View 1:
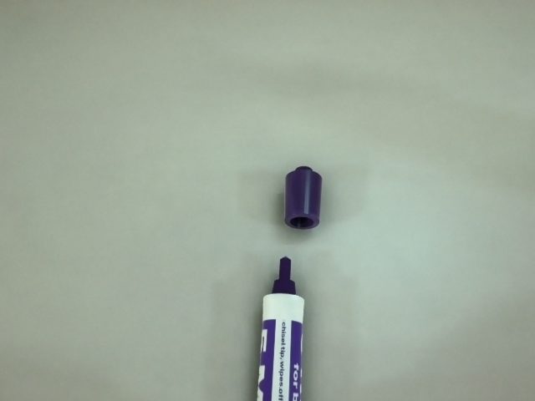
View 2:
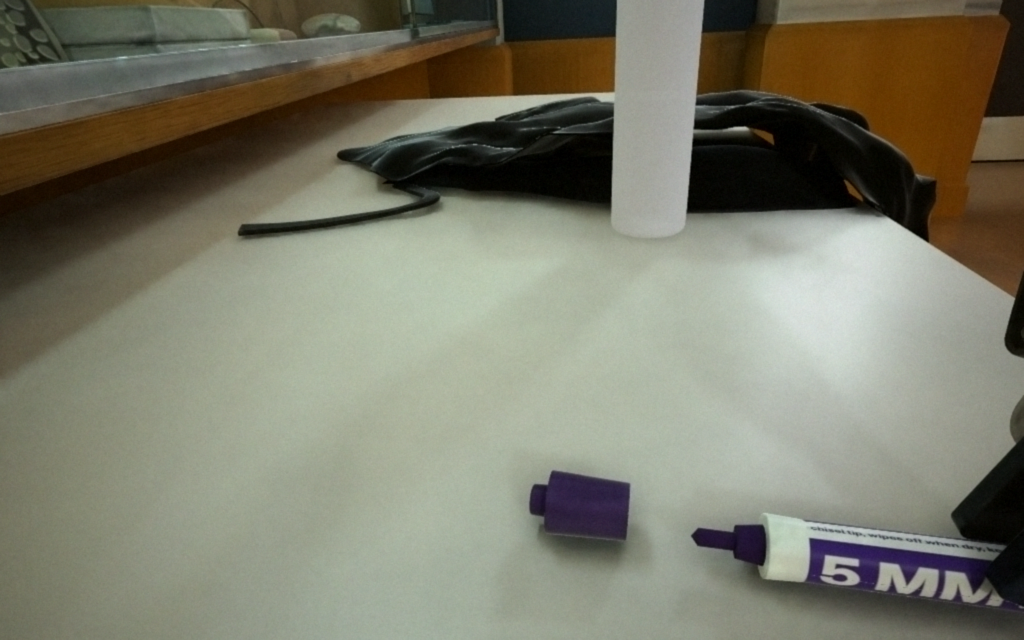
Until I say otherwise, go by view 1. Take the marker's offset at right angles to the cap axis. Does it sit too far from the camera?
No.
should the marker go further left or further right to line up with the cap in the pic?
further right
